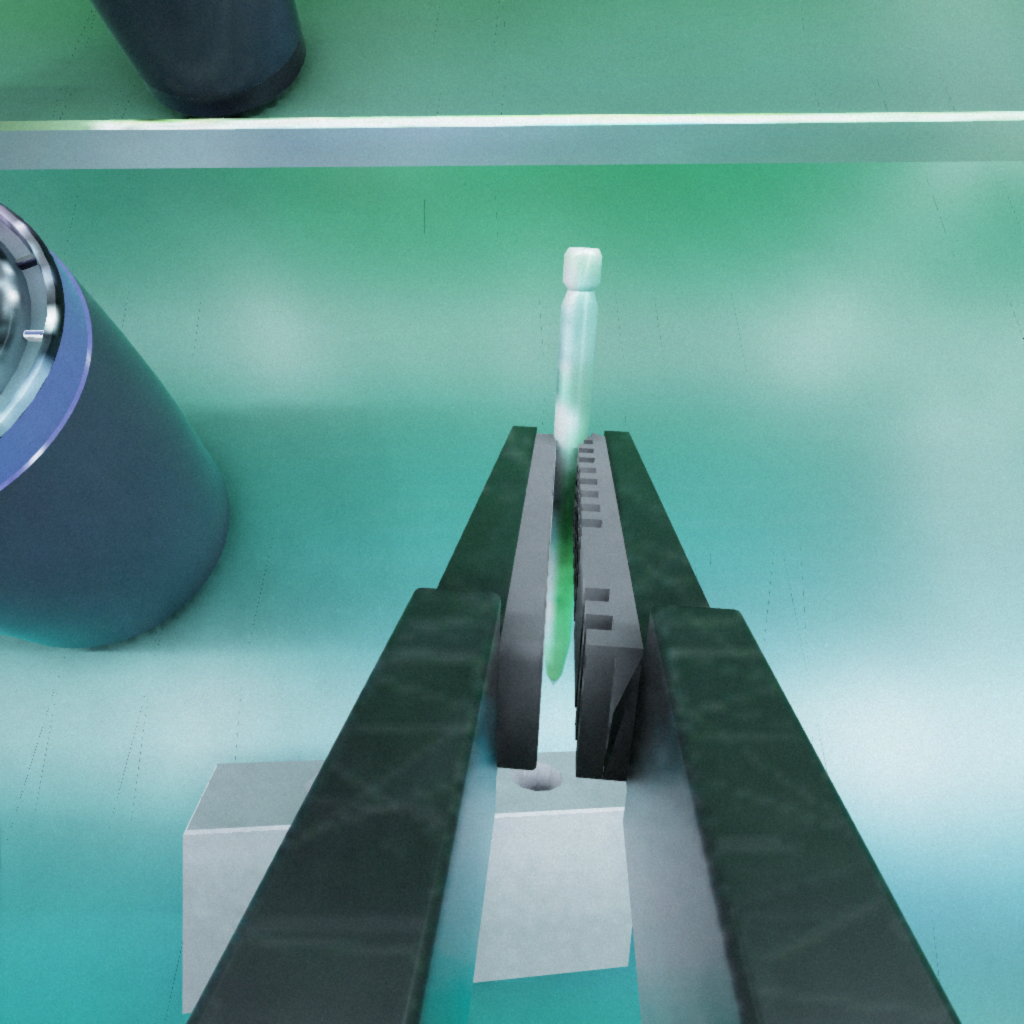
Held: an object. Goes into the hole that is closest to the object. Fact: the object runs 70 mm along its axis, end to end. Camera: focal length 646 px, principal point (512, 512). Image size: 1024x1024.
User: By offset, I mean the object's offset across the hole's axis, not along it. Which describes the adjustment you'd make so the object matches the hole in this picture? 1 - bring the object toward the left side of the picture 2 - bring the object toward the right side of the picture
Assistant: 1
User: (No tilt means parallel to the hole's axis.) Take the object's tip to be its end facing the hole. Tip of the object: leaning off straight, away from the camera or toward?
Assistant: Away
